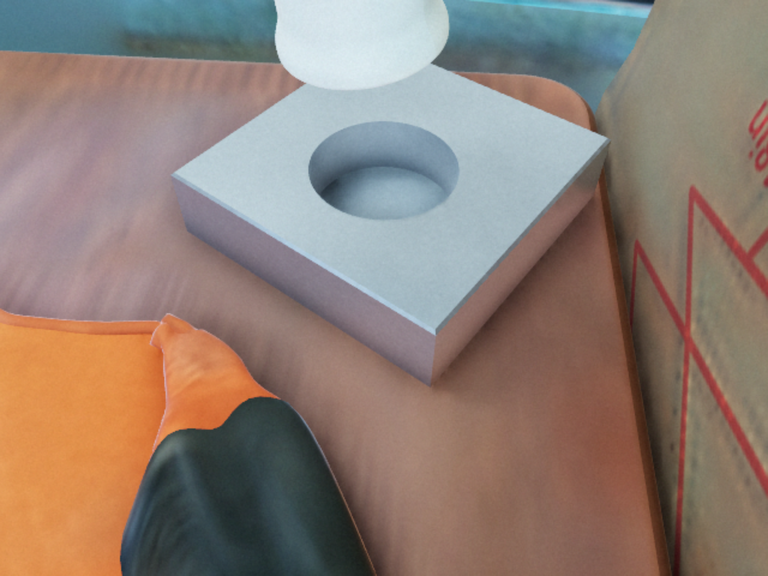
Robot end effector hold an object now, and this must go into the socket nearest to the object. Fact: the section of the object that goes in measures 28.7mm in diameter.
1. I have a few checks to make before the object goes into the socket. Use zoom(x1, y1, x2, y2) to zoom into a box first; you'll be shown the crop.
zoom(190, 0, 590, 400)
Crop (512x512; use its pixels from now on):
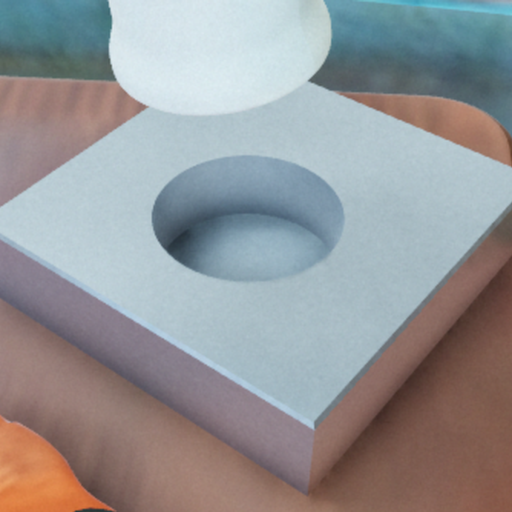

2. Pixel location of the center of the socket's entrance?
[248, 214]

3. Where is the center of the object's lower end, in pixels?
[221, 51]

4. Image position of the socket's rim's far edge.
[247, 155]

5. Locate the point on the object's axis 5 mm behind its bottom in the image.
[216, 16]

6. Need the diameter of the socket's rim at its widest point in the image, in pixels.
192 px

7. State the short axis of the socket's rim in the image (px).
126 px

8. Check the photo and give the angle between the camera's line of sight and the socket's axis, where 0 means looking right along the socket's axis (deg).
50°

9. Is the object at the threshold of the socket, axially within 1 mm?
No

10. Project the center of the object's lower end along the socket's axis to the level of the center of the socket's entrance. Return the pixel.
[224, 214]

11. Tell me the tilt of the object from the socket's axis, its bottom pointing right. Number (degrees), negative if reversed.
7

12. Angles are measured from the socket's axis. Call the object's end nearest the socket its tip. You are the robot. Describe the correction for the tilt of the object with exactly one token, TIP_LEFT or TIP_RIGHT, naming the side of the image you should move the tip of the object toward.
TIP_LEFT
